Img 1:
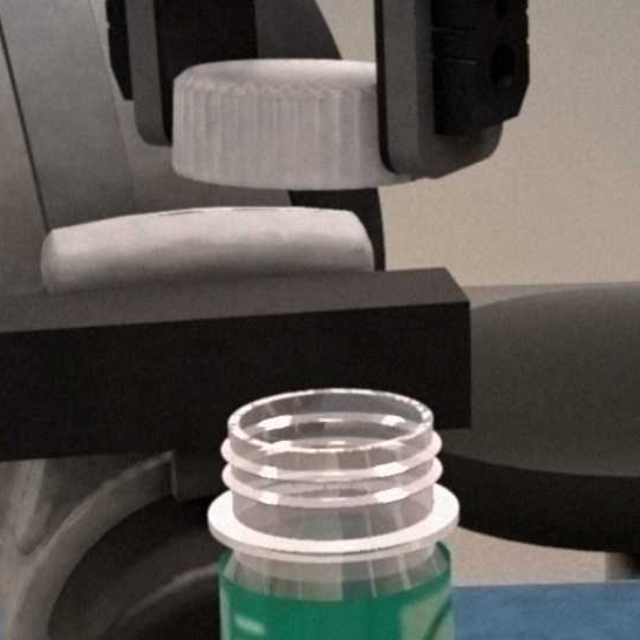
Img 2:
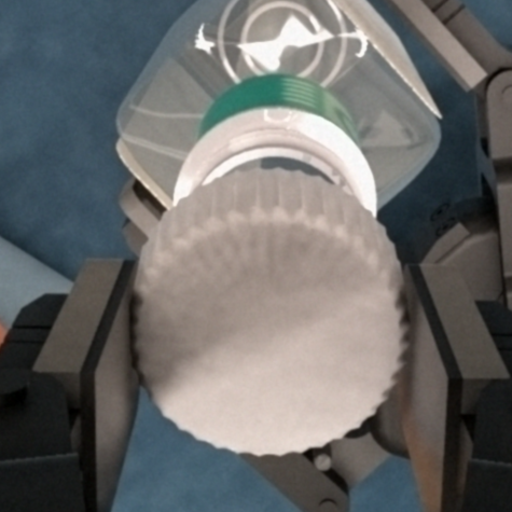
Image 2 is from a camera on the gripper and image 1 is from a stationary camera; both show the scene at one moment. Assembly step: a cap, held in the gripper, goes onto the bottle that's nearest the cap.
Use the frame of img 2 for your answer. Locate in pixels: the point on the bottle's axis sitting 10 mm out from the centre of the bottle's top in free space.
[273, 252]
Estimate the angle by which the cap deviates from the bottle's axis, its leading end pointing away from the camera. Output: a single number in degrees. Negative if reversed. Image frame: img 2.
-6
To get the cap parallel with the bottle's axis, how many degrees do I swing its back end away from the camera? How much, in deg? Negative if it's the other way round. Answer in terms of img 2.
-6
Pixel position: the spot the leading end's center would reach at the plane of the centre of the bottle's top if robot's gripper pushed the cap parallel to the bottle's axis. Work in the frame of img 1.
[310, 429]
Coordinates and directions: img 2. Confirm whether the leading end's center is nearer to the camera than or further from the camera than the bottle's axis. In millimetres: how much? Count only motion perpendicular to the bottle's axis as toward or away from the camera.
5.4 mm nearer
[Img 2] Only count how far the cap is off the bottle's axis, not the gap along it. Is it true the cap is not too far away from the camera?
Yes
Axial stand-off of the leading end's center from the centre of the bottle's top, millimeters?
38.8 mm
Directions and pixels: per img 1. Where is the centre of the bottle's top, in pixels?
[330, 419]
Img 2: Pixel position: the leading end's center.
[268, 288]
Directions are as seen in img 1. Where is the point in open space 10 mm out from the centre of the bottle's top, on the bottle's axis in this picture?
[328, 354]
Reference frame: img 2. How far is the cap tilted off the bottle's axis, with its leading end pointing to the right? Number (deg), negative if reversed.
-1
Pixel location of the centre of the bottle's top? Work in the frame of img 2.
[274, 232]
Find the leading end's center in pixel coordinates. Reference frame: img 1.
[301, 171]
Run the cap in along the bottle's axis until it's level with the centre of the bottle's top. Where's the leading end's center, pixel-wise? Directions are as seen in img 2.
[273, 202]
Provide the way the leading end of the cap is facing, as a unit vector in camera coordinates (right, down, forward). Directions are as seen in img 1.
[-0.02, 0.96, 0.26]
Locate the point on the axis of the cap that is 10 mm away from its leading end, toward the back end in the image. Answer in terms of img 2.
[268, 325]
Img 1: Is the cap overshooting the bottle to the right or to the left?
left
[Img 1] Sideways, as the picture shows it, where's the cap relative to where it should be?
Too far left
